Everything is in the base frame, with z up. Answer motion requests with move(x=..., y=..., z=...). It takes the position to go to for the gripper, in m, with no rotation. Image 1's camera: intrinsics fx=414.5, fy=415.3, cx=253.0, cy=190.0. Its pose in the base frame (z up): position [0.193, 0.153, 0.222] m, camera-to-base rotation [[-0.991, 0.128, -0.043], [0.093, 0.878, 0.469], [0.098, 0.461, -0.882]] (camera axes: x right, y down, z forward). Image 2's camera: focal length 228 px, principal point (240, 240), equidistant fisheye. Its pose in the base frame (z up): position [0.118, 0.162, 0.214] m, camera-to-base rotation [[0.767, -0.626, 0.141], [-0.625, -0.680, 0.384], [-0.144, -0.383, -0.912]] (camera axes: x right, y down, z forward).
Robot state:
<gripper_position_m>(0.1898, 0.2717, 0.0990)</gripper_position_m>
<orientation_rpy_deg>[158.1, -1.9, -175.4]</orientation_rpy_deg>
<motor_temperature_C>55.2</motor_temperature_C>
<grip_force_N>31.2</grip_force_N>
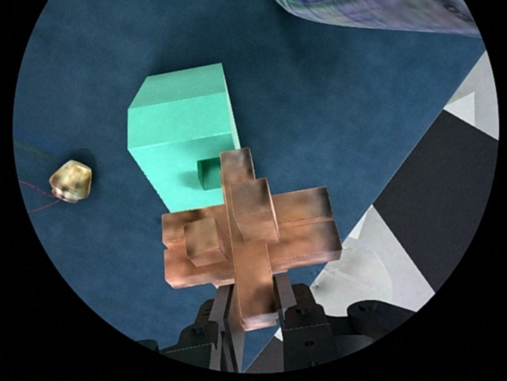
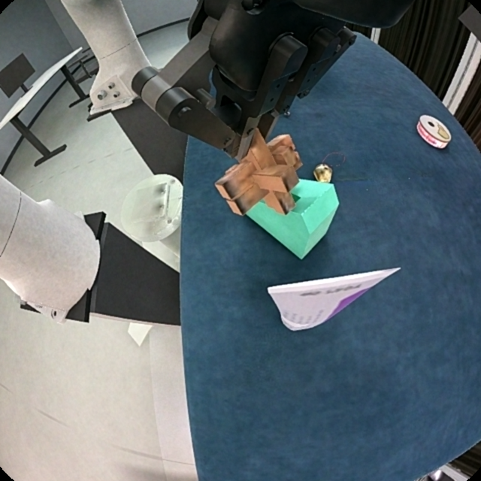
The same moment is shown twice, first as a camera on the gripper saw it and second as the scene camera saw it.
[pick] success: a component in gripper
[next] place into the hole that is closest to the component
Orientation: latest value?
[158.1, -1.9, -175.4]
